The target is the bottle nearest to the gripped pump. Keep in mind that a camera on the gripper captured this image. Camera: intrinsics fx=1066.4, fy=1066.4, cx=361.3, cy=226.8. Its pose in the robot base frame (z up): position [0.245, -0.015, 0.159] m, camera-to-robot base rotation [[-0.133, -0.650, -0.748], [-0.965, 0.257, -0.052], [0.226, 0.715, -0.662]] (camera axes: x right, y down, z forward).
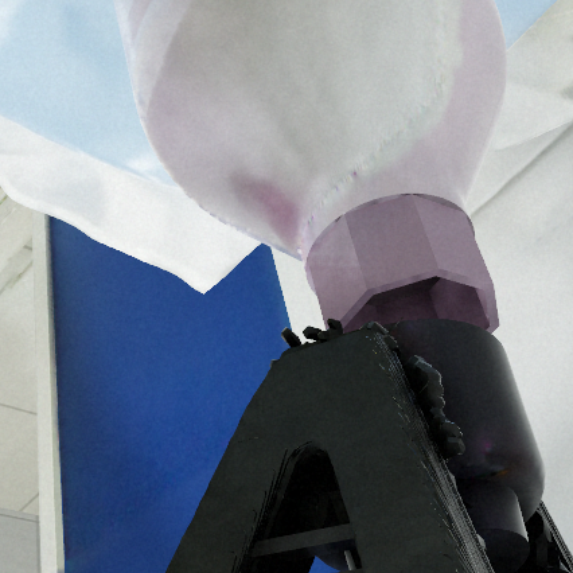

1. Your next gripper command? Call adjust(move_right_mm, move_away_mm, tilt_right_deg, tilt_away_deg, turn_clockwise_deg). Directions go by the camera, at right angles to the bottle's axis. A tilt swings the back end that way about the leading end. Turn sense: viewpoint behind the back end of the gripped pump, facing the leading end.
adjust(5.5, 4.5, 1, -2, 0)
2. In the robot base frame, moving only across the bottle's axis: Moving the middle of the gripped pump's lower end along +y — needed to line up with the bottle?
no
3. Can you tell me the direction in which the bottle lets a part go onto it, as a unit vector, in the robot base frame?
[0.00, 0.00, -1.00]
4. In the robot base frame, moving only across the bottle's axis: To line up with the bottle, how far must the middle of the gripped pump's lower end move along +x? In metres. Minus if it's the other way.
-0.0042
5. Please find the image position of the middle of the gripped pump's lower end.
(392, 390)
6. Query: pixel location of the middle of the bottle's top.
(415, 330)
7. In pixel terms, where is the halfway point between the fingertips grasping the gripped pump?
(395, 386)
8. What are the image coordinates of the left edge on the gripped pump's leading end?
(277, 426)
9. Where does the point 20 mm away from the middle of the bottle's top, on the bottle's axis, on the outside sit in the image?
(456, 452)
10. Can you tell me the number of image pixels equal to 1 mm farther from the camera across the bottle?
4.2
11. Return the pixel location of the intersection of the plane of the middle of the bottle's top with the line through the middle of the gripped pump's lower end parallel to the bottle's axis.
(372, 323)
